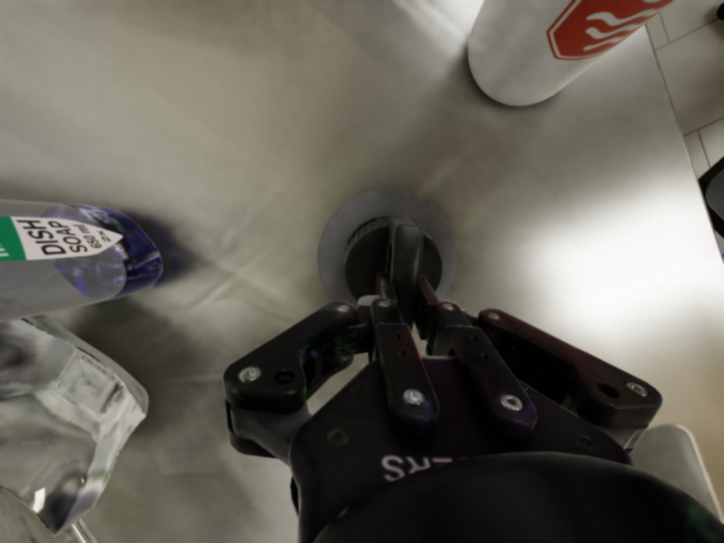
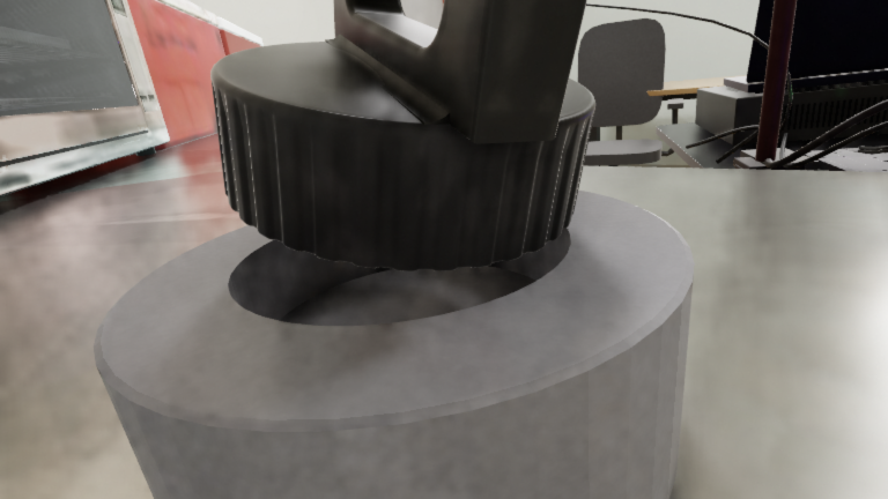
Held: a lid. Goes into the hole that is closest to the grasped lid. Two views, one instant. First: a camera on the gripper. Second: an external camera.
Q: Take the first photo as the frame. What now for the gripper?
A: Tilt the lid's rear end 5° to the left and 15° toward the top of the picture, pivoting on its leading end. Shift the lid 3 mm to the left. Then guide it straight in.
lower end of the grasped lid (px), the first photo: [390, 262]
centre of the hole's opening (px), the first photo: [385, 260]
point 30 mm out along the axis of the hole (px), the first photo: [386, 265]
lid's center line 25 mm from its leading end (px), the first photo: [394, 275]
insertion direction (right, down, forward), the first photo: [0.07, -0.15, 0.99]
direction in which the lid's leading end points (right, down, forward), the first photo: [-0.02, -0.40, 0.91]
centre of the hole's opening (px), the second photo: [401, 243]
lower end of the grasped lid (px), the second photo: [405, 181]
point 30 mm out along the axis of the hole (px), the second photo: [379, 99]
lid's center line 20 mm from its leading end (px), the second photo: [410, 83]
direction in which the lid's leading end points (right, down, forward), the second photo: [-0.09, 0.85, 0.52]
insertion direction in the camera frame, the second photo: [0.11, 0.93, 0.34]
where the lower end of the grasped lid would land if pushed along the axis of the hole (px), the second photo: [414, 239]
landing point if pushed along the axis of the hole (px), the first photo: [389, 260]
